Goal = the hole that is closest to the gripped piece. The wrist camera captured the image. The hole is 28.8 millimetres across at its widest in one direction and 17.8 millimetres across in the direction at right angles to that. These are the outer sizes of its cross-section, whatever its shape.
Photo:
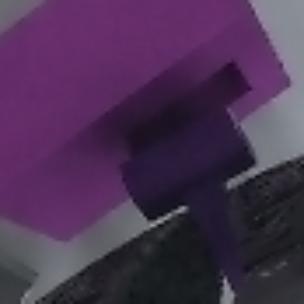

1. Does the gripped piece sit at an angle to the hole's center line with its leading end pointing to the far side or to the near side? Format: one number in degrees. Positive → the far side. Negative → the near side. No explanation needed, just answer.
-18

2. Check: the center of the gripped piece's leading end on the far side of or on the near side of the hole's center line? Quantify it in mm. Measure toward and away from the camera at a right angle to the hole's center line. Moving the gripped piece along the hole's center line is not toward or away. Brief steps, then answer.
Leading end at (173, 135), hole at (185, 115)
Gap along the axis ≈ 4.9 mm
Pushed straight in, it lands at (160, 116)
Its miss has a component of 13.4 px to the near side
Scale that way ≈ 2.01 px/mm
Offset = 13.4 / 2.01 = 6.7 mm
So: near side, 6.7 mm

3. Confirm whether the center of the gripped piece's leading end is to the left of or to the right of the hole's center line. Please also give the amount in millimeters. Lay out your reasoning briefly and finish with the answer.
Leading end at (173, 135), hole at (185, 115)
Gap along the axis ≈ 4.9 mm
Pushed straight in, it lands at (160, 116)
Its miss has a component of 21.0 px left
Scale that way ≈ 4.97 px/mm
Offset = 21.0 / 4.97 = 4.2 mm
So: left, 4.2 mm

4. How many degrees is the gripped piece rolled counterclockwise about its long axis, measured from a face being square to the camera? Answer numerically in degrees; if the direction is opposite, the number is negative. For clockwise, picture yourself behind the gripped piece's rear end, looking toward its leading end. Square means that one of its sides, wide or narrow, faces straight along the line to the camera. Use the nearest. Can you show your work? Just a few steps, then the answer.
Across its leading end, its midline runs from (121, 165) to (226, 104)
Square to the camera, that would run from (119, 165) to (226, 105)
So it's rolled about 8° counterclockwise
So: 8
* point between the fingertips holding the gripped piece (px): (228, 229)
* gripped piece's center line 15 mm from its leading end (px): (210, 202)
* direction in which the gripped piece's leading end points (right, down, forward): [-0.48, -0.87, 0.06]
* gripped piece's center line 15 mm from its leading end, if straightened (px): (212, 196)
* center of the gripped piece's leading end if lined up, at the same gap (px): (197, 134)
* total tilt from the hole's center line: 18 deg
